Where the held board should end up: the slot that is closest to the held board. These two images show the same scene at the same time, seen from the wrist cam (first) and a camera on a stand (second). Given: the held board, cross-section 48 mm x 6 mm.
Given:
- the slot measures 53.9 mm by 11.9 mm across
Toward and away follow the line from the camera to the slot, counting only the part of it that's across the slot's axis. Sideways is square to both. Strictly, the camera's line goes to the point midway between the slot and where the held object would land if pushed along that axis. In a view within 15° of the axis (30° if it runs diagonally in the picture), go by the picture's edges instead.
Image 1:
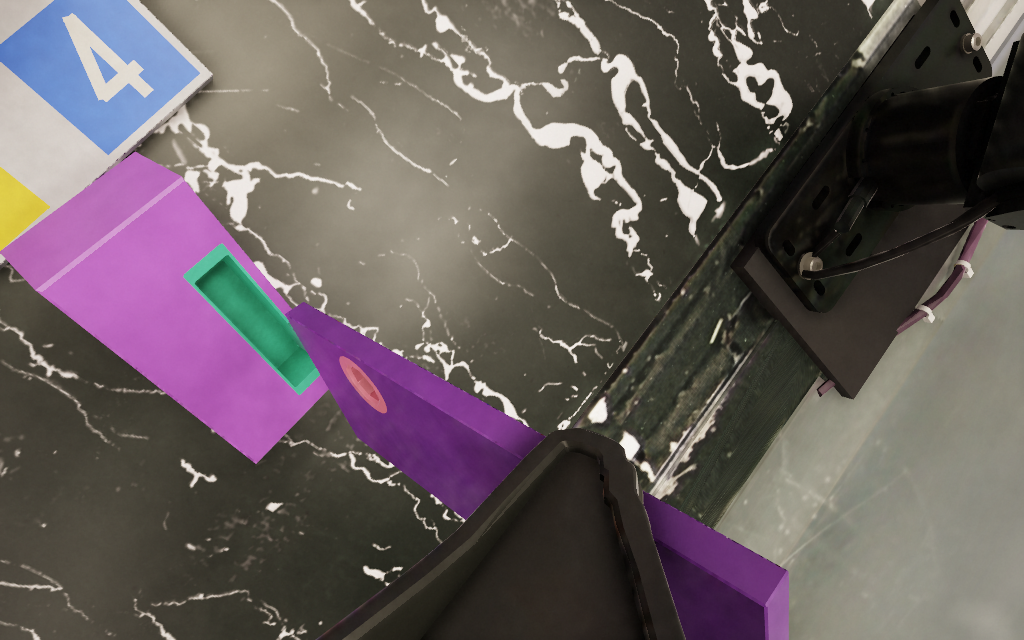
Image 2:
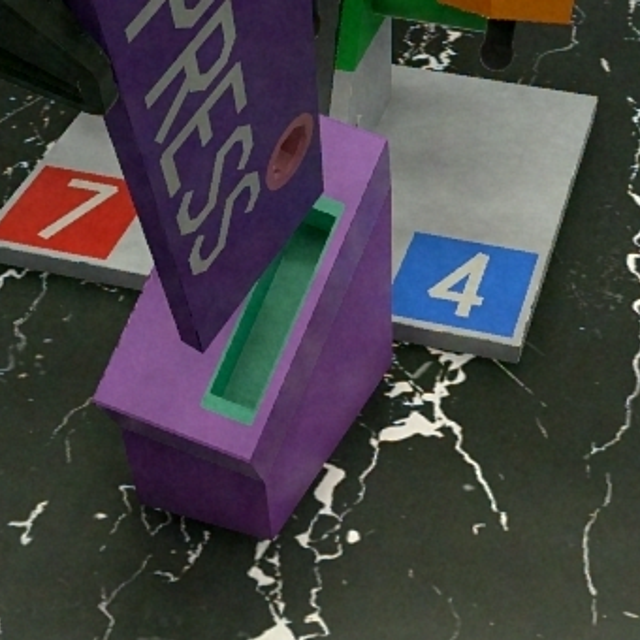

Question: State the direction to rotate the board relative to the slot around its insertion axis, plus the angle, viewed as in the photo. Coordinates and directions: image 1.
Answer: counterclockwise, 10°
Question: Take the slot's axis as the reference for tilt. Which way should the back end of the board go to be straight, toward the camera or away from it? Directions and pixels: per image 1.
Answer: Away from the camera, by 8°.
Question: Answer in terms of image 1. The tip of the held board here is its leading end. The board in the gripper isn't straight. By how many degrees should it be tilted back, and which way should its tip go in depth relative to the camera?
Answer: 8°, tip toward the camera
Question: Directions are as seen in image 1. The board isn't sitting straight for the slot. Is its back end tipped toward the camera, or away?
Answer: Toward
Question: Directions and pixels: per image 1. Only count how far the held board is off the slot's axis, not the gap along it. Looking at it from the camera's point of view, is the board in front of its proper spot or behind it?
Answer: behind
